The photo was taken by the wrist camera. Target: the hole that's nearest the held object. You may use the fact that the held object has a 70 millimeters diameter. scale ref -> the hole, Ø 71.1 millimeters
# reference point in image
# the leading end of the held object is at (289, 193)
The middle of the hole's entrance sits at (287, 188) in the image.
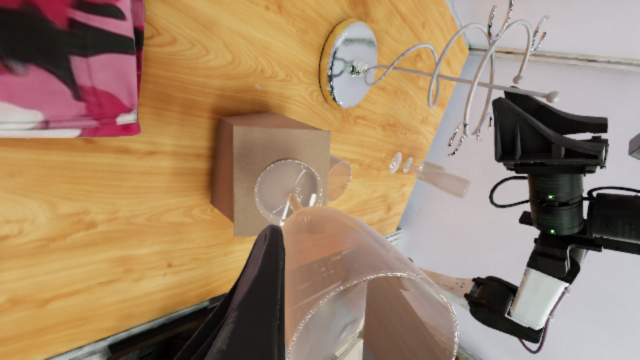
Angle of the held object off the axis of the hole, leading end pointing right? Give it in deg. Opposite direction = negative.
0
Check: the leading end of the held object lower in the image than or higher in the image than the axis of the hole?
Higher
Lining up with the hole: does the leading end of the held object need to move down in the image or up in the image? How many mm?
Down, 4 mm
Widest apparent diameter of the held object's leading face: 69 px
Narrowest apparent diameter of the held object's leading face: 66 px
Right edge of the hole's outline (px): (317, 187)
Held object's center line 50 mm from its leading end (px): (296, 206)
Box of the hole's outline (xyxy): [256, 158, 317, 217]
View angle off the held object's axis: 14°
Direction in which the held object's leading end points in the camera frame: [-0.22, -0.17, 0.96]
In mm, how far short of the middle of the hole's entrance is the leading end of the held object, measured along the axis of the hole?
Can't tell exactly from nearly end-on: roughly 26 to 59 mm. A look from the side would help.
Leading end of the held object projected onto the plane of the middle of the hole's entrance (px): (285, 185)
